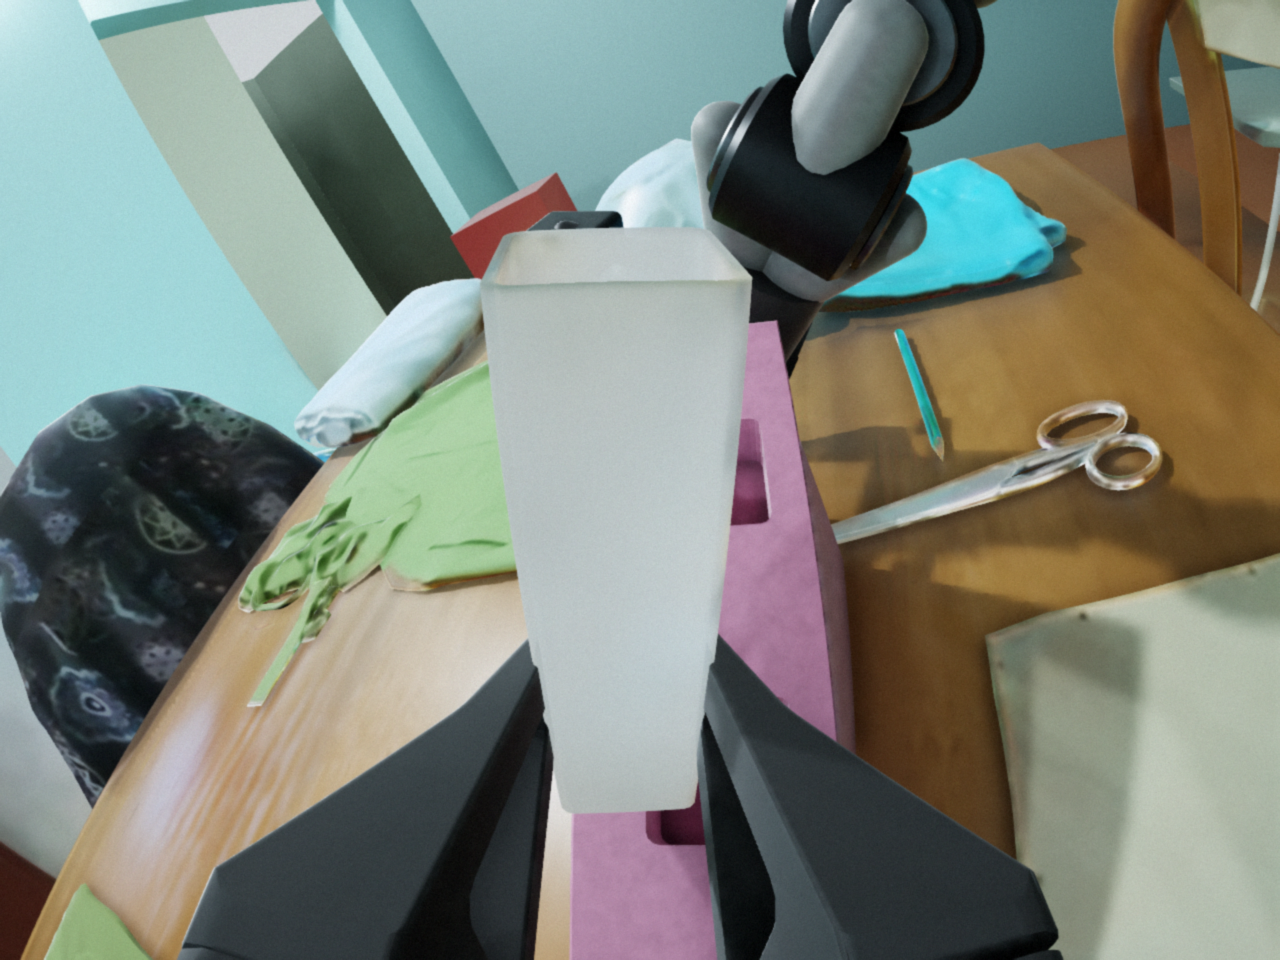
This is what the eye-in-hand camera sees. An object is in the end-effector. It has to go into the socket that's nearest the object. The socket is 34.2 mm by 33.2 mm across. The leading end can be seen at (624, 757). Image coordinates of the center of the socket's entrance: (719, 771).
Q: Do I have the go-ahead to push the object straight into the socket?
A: No. Swing the object's rear end 9.6° to the left and 24.1° toward the bottom of the picture, pivoting on its leading end. Roll it 7.1° clockwise, as seen from its rear end. Move the object 20 mm to the right and 3 mm toward the bottom of the picture. Then guide it straight in.
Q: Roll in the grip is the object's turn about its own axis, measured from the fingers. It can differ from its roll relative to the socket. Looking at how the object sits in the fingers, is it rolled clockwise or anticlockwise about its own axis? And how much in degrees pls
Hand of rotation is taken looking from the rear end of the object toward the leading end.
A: anticlockwise, 4.2°
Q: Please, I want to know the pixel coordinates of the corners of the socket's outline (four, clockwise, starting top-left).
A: (645, 702), (789, 692), (798, 841), (645, 848)
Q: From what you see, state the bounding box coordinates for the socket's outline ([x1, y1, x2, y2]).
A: [645, 692, 798, 848]
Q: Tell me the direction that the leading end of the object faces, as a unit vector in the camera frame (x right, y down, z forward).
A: [0.00, 0.83, 0.56]
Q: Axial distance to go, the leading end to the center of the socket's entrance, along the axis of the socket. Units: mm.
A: Can't tell exactly when looking along the axis: probably 0 to 16 mm. A look from the side would settle it.
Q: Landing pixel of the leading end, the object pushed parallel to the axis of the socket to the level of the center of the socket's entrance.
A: (631, 762)
